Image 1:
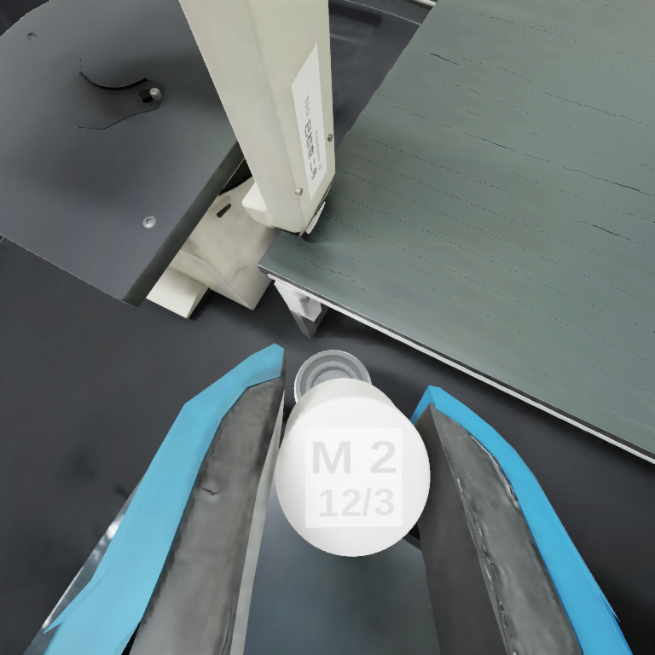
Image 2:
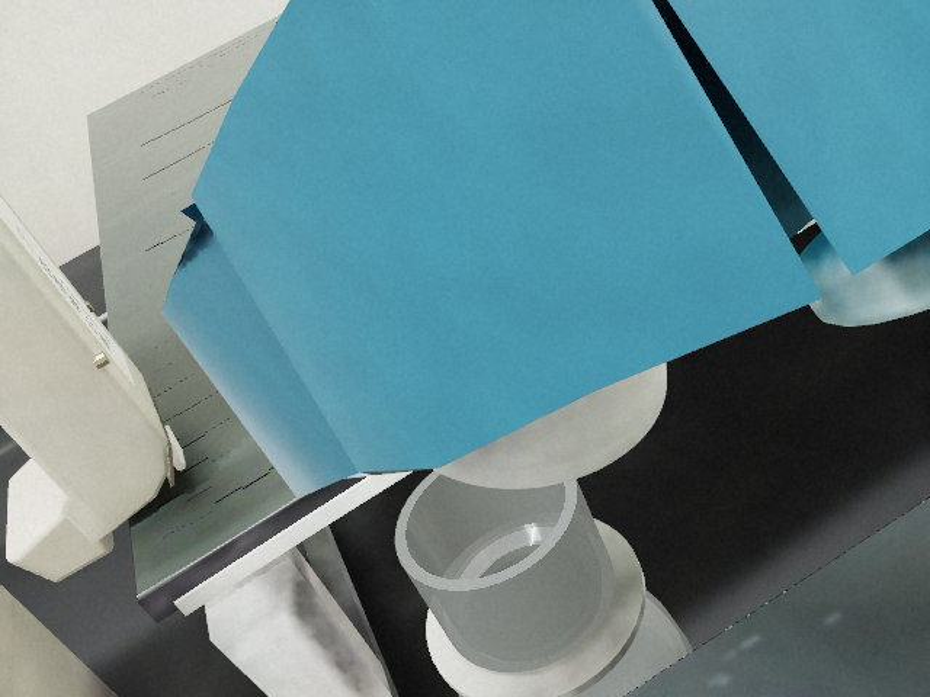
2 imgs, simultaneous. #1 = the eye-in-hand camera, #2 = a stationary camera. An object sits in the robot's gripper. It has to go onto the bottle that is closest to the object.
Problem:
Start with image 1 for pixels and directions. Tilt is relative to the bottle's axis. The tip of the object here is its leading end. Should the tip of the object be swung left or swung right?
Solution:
It should be swung right.

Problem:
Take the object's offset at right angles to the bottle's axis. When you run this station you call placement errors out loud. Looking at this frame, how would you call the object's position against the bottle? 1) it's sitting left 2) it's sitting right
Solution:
2

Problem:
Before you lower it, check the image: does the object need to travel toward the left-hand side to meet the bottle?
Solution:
Yes

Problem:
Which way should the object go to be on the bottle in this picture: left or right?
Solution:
left

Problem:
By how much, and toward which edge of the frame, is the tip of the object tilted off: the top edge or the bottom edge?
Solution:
12° toward the top edge

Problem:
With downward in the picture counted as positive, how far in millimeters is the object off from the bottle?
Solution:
+18.9 mm

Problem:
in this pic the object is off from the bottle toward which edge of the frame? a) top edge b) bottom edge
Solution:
b
